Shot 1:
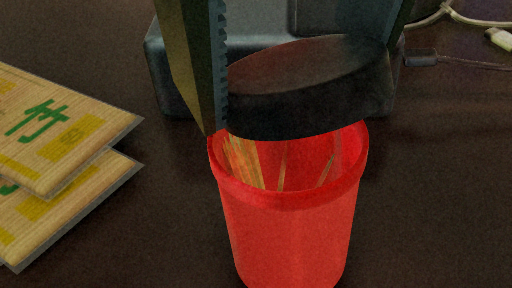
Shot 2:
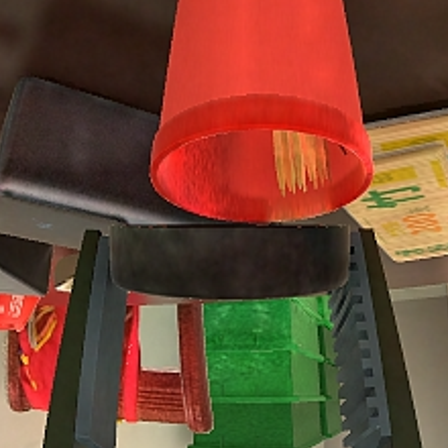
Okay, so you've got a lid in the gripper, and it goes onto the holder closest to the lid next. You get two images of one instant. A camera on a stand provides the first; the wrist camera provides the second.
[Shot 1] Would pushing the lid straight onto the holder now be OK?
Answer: No. Swing the lid's back end 11° right and 17° towards the camera, pivoting on its leading end. Move the lid 5.6 mm left and 4.4 mm towards the camera. Then push it straight on.
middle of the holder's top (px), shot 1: [286, 133]
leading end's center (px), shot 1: [304, 100]
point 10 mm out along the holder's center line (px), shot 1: [286, 109]
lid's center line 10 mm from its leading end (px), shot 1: [298, 69]
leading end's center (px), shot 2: [229, 225]
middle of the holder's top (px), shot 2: [262, 184]
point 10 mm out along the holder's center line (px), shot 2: [262, 226]
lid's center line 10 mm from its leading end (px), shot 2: [229, 271]
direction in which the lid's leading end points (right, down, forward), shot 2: [0.00, -1.00, 0.05]
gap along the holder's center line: 9.8 mm
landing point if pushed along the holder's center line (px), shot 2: [230, 185]
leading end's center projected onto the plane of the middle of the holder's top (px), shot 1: [304, 124]
